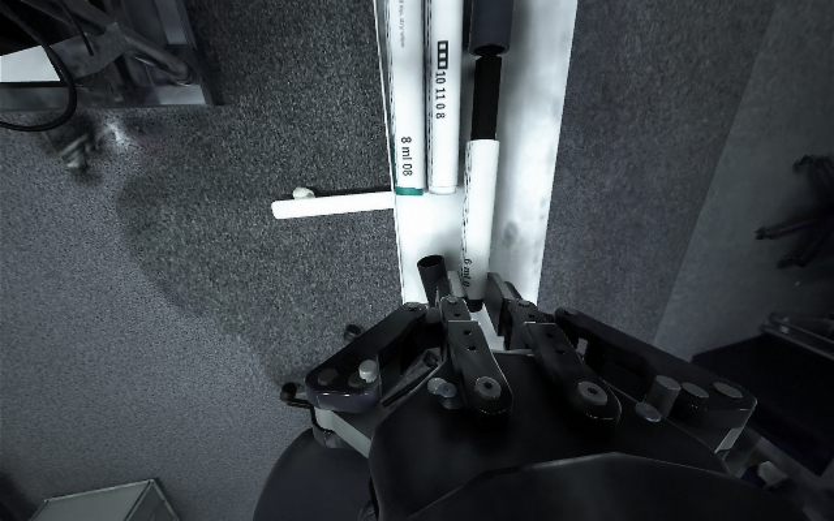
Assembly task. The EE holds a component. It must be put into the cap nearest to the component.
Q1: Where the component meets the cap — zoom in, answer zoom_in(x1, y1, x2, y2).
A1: zoom_in(450, 20, 590, 160)
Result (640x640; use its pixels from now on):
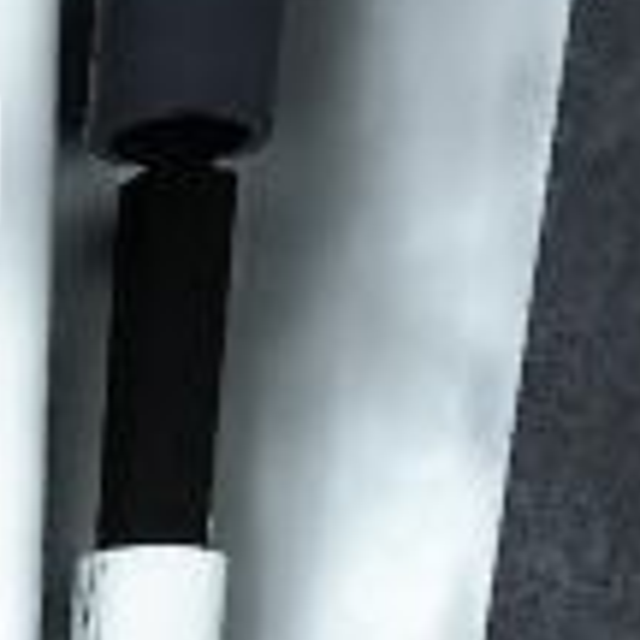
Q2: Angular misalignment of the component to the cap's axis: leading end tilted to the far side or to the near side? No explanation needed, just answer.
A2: far side
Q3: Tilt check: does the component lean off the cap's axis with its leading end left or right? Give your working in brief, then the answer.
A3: Leading end at (177, 190)
30 mm back along its center line: (156, 483)
If it were straight, that would be at (148, 489)
The difference has a component of 6.9 px right
At about 8.54 px/mm, that's 6.9 / 8.54 = 0.8 mm
Its tail end leans asin(0.8 / 30) = 2° that way, so its leading end points left
=> left
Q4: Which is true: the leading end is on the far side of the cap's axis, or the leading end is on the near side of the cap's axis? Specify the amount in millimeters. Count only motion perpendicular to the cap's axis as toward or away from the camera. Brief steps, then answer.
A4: Leading end at (177, 190), cap at (179, 137)
Gap along the axis ≈ 4.2 mm
Pushed straight in, it lands at (182, 145)
Its miss has a component of 8.2 px to the far side
Scale that way ≈ 3.24 px/mm
Offset = 8.2 / 3.24 = 2.5 mm
=> 2.5 mm to the far side
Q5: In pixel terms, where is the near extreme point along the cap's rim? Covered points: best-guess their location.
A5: (181, 110)
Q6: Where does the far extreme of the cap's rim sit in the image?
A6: (176, 161)
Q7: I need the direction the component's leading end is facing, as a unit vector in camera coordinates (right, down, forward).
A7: [0.02, -0.97, -0.24]
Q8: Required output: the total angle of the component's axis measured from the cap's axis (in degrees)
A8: 8
